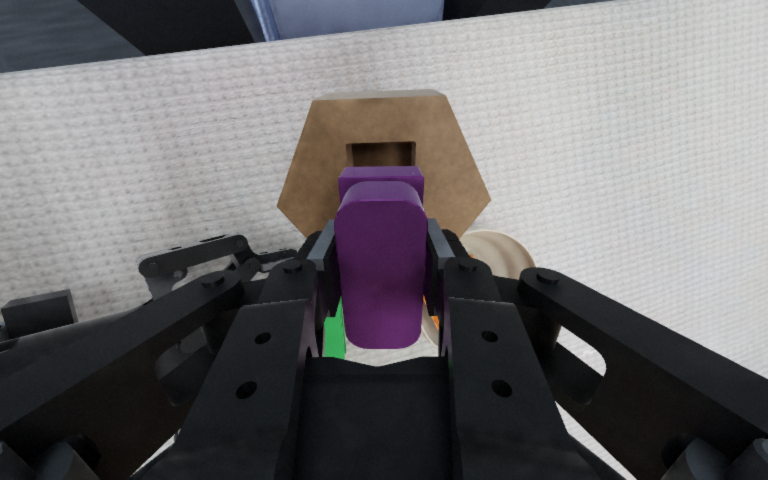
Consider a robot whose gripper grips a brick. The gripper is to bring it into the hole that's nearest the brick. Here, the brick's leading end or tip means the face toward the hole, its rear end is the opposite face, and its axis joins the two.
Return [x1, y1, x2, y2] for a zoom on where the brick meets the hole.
[270, 20, 580, 330]
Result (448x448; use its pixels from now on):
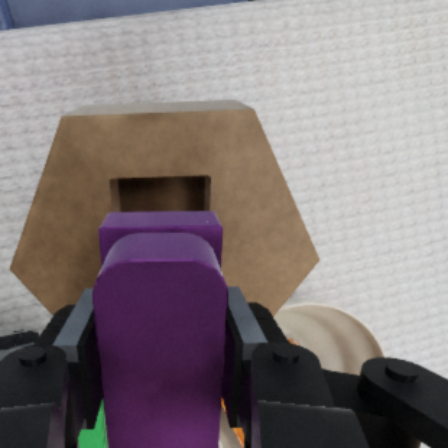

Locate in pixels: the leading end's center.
(163, 310)

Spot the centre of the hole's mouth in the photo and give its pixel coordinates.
(163, 265)

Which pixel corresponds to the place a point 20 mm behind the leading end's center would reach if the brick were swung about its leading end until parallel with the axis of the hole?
(162, 349)

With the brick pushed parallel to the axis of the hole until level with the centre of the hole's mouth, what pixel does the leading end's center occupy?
(163, 265)

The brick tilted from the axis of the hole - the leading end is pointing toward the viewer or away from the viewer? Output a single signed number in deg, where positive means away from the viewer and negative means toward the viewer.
6.9

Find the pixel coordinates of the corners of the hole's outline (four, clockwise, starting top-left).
(108, 178), (211, 175), (206, 333), (126, 335)

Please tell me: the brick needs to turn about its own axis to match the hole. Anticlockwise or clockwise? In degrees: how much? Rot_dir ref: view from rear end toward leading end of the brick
1.2 degrees anticlockwise

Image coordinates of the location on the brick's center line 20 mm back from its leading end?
(162, 342)

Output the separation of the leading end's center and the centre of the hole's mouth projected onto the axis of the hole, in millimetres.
34
